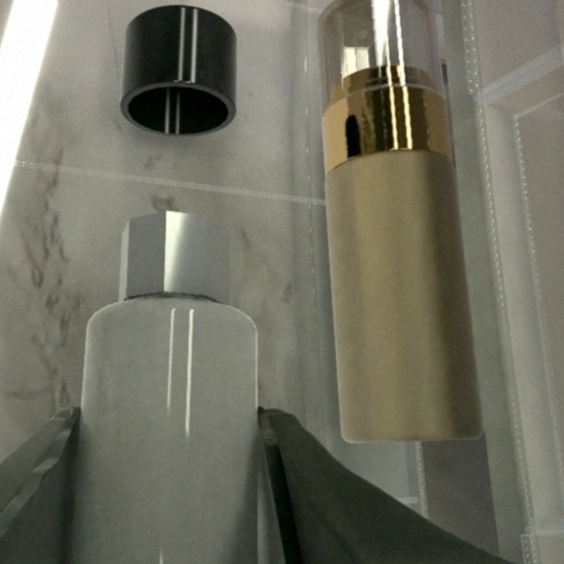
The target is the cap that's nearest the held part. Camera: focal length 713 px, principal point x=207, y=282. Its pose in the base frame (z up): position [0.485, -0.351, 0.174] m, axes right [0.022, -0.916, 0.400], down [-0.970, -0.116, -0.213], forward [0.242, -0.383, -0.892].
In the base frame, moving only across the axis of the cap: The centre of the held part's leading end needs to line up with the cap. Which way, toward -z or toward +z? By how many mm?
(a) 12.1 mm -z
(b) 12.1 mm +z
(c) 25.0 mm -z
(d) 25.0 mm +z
a

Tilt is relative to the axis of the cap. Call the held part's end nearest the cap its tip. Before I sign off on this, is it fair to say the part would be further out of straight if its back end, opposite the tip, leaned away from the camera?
No

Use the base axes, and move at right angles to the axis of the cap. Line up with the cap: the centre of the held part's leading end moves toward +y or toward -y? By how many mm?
4.2 mm -y

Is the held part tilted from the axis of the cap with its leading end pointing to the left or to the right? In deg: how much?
0 degrees

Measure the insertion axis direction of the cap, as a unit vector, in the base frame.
[1.00, 0.00, 0.00]

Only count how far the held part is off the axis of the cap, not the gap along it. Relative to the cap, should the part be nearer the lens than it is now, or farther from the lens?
Farther

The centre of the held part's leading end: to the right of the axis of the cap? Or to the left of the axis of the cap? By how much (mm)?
0.3 mm right

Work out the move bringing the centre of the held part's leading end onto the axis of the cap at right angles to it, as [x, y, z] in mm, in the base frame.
[0.0, -4.2, -12.1]

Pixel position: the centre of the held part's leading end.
x=175, y=231

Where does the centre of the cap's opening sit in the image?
x=178, y=111

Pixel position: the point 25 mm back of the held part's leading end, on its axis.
x=171, y=348

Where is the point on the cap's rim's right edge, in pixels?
x=228, y=114

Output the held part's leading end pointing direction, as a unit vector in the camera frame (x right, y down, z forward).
[0.02, -0.95, 0.31]

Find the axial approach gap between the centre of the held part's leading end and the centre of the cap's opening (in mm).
34.3

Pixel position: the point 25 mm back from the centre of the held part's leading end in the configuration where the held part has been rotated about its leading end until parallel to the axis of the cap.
x=171, y=349

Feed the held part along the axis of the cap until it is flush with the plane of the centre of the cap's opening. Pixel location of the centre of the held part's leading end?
x=180, y=84
